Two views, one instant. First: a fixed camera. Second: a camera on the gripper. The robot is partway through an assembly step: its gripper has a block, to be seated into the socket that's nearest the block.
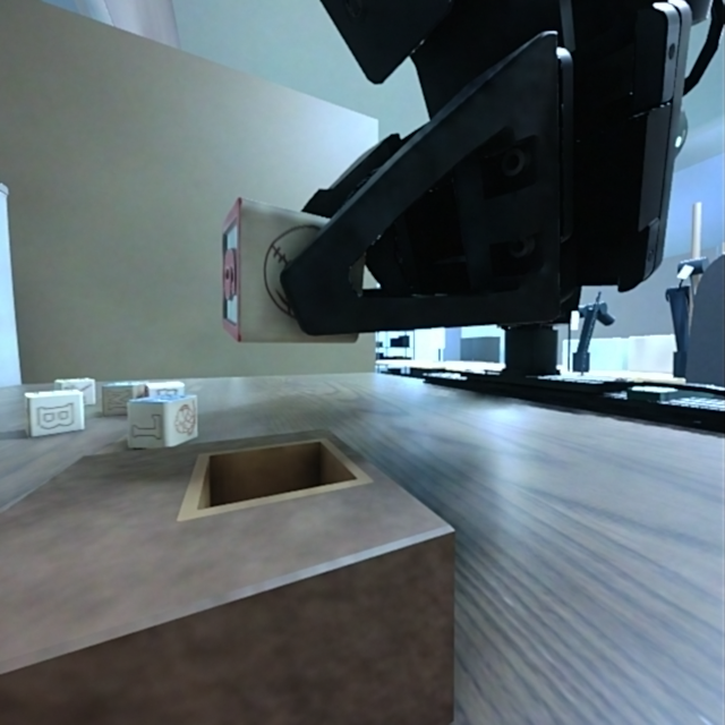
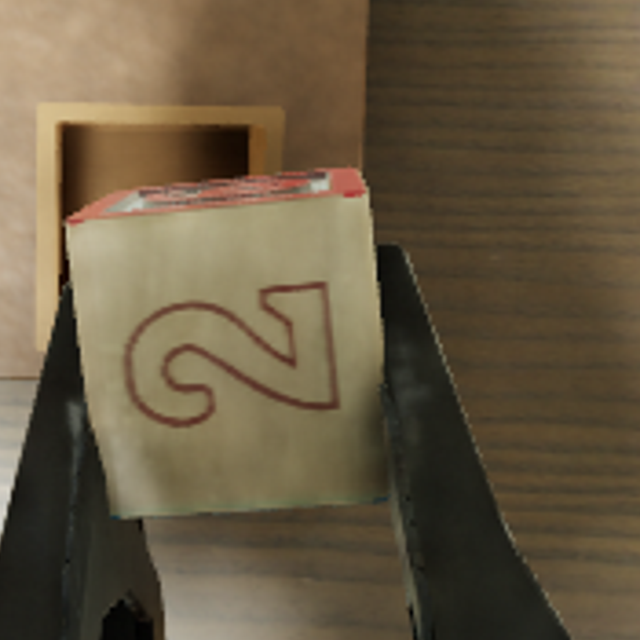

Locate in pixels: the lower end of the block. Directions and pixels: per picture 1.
(287, 336)
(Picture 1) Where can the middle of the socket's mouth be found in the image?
(275, 466)
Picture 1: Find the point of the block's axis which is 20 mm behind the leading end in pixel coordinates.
(289, 263)
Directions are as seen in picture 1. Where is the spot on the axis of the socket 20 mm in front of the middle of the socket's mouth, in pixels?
(274, 387)
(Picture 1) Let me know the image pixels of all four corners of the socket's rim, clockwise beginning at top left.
(209, 455), (320, 441), (358, 479), (196, 510)
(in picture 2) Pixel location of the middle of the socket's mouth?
(159, 229)
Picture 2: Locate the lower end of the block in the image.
(246, 300)
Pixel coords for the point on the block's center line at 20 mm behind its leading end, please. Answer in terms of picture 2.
(235, 337)
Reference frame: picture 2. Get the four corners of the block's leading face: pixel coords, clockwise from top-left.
(116, 190), (353, 166), (377, 412), (144, 429)
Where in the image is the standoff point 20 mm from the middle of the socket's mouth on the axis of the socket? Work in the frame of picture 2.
(166, 247)
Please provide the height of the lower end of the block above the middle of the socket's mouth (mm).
33
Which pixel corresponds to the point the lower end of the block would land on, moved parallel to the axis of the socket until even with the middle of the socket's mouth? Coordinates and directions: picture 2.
(219, 261)
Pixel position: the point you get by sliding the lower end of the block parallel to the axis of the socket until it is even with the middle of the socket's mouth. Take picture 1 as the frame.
(288, 452)
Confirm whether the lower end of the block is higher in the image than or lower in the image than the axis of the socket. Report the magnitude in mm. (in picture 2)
5 mm lower
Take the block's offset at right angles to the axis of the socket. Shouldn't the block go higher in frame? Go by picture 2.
Yes
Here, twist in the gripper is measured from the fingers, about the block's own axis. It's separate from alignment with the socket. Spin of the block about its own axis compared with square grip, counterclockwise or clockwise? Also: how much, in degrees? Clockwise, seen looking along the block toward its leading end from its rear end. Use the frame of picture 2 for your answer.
2° clockwise
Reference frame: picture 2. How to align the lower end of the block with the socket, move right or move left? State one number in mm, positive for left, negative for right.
9
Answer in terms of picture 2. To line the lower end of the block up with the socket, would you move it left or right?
Left
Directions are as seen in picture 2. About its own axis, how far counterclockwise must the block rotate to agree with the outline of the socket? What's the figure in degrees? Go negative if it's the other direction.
-8
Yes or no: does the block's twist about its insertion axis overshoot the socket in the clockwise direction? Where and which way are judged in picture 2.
No
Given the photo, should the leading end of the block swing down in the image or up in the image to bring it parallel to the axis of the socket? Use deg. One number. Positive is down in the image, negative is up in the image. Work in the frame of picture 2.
1
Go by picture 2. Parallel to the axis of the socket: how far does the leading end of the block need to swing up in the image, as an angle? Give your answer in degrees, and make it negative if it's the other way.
-1
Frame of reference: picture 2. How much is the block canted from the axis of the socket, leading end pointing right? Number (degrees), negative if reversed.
10
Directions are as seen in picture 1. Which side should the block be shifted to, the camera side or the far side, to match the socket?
The camera side, 10 mm.
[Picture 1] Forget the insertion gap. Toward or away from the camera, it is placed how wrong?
Too far away from the camera
